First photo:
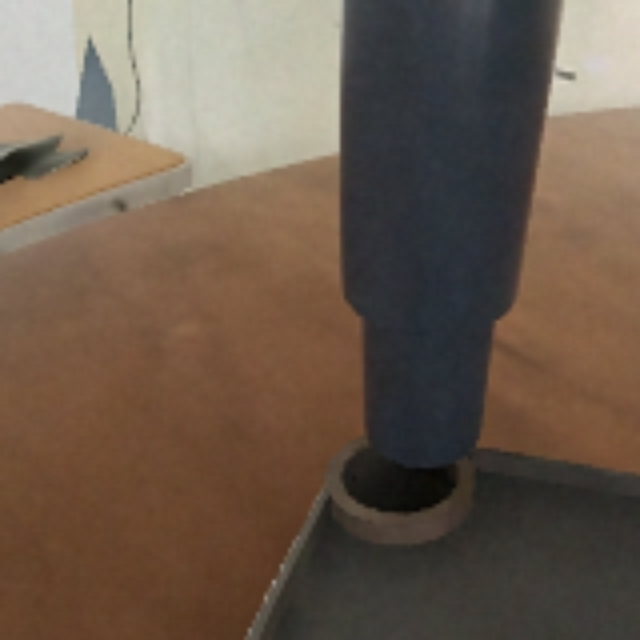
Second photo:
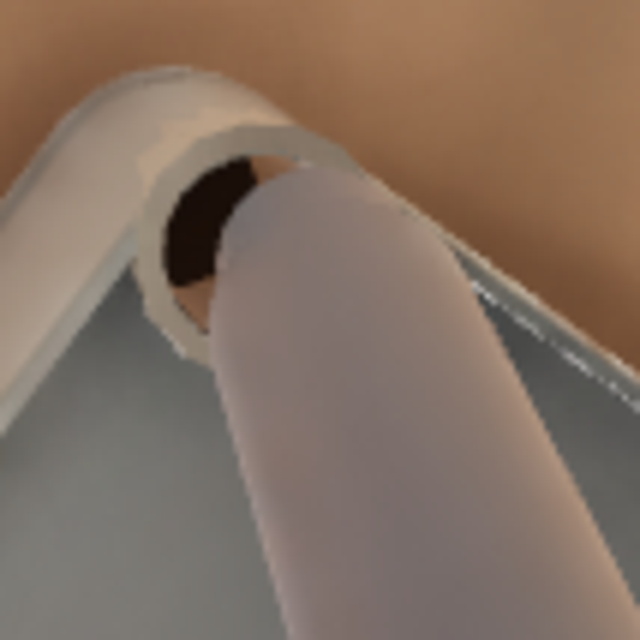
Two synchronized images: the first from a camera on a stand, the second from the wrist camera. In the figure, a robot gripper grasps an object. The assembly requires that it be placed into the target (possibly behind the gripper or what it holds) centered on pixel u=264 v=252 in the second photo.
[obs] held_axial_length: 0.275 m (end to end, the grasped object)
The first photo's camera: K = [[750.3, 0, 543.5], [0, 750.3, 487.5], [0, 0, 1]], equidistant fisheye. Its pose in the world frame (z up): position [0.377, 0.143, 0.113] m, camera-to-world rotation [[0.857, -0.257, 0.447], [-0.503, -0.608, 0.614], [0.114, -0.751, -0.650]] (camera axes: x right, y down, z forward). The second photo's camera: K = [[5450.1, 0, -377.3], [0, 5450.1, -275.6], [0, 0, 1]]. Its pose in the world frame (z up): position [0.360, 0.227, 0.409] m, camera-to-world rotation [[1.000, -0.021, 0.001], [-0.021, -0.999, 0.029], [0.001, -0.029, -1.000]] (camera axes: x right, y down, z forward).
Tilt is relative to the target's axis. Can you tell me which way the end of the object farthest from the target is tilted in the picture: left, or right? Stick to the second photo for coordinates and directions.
Left
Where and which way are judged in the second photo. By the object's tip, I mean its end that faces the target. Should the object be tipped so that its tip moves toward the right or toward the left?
Its tip should move toward the left.
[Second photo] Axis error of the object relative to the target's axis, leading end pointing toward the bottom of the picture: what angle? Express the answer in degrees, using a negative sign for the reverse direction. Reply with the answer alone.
-8
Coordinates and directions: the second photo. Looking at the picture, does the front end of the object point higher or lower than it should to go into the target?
higher
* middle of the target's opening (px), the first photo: (399, 473)
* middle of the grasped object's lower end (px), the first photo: (423, 423)
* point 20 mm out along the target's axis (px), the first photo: (399, 311)
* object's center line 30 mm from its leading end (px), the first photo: (438, 161)
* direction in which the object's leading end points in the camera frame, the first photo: [-0.14, 0.65, 0.75]
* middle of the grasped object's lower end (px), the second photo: (317, 265)
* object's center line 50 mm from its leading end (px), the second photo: (394, 461)
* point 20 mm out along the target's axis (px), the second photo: (303, 274)
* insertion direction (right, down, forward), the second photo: [0.00, 0.03, 1.00]
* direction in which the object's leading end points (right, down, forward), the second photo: [0.04, -0.11, 0.99]
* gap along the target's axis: 6.4 mm
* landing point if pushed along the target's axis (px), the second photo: (304, 258)
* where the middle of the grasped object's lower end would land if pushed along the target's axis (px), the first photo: (422, 470)
